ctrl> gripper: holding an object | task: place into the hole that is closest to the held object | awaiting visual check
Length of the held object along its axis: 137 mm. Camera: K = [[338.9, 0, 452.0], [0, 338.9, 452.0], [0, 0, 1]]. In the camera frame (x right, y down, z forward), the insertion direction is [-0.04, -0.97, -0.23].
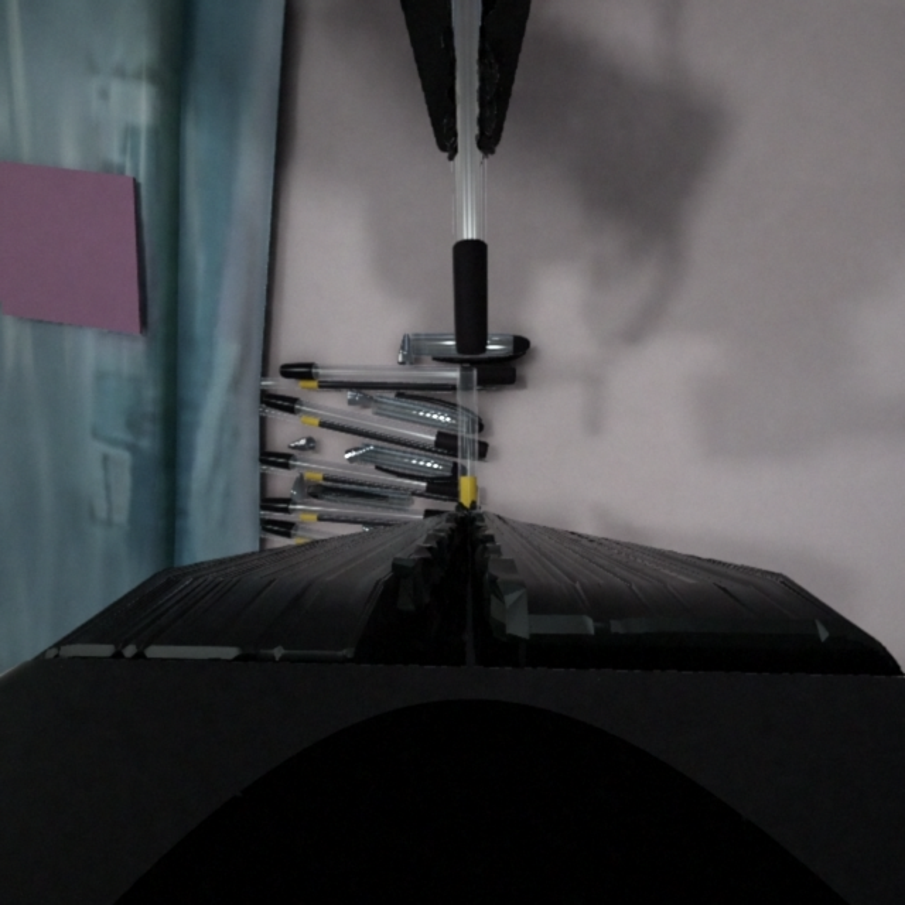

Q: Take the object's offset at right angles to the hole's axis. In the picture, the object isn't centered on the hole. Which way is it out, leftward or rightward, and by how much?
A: Leftward, 2 mm
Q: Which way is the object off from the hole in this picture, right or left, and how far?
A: Left, 2 mm
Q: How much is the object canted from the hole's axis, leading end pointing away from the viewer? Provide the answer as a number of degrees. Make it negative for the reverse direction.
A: 18
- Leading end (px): (466, 370)
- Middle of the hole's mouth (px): (471, 353)
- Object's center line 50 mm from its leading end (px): (469, 544)
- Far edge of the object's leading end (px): (466, 372)
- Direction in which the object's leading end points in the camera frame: [-0.01, -1.00, 0.07]
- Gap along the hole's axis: 4 mm
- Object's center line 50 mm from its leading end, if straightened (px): (472, 527)
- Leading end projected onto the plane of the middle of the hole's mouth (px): (466, 354)
